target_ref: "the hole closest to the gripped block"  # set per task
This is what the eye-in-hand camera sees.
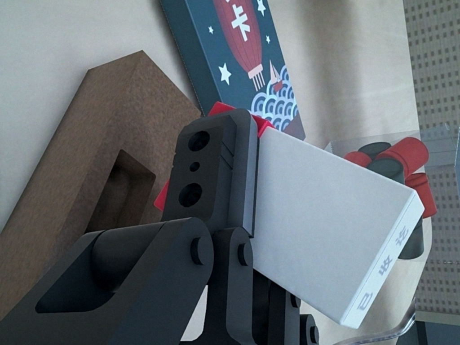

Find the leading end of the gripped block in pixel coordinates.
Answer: x=201, y=162
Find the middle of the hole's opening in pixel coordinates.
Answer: x=120, y=211
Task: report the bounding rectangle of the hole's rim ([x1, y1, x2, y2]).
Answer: [74, 147, 156, 277]
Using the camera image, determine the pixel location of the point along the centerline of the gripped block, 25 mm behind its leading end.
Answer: x=256, y=192
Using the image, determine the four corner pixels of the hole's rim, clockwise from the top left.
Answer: x=120, y=147, x=156, y=175, x=119, y=277, x=74, y=256
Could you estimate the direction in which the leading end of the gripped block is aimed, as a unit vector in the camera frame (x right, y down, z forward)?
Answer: [-0.68, -0.36, 0.64]
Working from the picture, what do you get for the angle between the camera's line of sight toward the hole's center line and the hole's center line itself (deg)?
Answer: 40
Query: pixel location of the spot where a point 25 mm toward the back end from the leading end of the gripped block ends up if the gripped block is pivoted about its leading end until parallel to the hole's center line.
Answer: x=267, y=154
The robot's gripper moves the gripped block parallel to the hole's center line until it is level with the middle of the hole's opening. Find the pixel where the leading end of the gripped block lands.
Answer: x=141, y=170
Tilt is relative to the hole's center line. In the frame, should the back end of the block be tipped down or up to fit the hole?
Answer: up
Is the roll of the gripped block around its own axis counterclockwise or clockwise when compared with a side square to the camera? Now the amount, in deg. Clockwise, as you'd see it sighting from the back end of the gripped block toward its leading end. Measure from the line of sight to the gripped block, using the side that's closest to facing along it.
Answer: 4° clockwise
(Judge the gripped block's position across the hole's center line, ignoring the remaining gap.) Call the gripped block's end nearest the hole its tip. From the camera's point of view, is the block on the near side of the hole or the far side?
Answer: The far side.
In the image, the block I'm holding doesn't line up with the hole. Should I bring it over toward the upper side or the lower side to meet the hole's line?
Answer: lower
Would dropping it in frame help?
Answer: Yes
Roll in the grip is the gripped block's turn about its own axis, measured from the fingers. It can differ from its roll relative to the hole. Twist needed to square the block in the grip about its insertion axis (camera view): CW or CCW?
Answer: CW
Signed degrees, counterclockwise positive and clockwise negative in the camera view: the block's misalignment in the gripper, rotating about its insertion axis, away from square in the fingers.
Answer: 9°
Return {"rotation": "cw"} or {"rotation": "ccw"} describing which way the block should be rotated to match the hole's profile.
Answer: {"rotation": "cw"}
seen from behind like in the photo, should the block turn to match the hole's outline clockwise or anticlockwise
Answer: clockwise
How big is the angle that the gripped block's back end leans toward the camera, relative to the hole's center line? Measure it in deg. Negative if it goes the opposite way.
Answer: 10
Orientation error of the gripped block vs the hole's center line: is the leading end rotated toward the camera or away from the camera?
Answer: away
